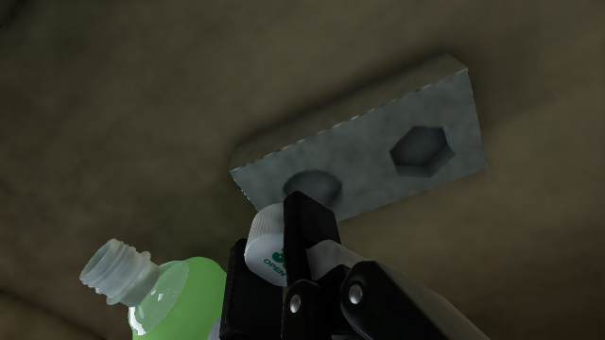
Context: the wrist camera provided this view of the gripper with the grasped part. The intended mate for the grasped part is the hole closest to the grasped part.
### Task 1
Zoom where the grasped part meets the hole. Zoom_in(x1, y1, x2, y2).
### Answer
zoom_in(210, 120, 380, 290)
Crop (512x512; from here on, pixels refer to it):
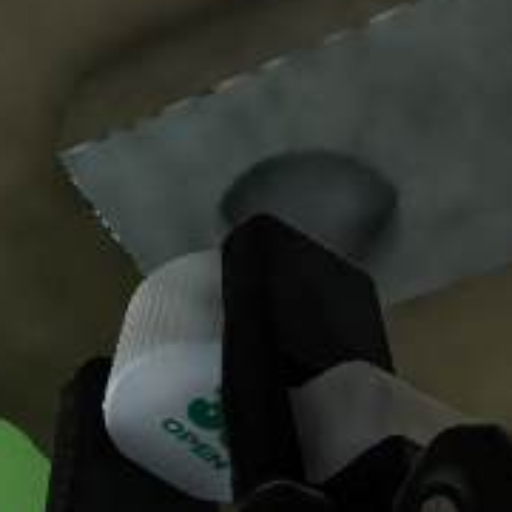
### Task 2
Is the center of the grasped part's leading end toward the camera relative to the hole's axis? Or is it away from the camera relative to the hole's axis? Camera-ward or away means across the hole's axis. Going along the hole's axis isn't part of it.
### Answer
Toward
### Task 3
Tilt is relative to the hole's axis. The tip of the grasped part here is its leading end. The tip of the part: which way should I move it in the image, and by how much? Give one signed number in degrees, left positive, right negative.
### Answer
5°
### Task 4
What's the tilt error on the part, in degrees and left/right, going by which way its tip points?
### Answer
5° right
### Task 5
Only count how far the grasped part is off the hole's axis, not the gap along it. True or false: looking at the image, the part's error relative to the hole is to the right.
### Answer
False
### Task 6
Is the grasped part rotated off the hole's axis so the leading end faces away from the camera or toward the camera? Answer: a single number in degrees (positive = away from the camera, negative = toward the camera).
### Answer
0
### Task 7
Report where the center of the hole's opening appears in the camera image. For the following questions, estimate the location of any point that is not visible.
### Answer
[310, 227]
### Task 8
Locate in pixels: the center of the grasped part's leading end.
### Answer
[237, 334]
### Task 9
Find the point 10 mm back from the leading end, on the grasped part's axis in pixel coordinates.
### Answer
[229, 391]
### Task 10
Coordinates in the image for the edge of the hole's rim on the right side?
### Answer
[405, 224]
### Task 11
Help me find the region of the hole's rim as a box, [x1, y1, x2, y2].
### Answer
[215, 148, 405, 298]
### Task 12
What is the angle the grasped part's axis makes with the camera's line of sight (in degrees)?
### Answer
45
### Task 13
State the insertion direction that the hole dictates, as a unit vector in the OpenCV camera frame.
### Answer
[-0.02, -0.56, 0.83]
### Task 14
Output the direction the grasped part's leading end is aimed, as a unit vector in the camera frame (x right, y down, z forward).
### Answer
[0.07, -0.56, 0.82]
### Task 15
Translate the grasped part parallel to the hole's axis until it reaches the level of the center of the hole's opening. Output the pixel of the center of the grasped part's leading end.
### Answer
[240, 191]
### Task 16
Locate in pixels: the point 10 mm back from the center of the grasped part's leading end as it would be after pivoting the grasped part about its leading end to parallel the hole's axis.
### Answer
[236, 391]
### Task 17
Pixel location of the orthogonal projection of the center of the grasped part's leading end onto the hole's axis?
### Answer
[321, 373]
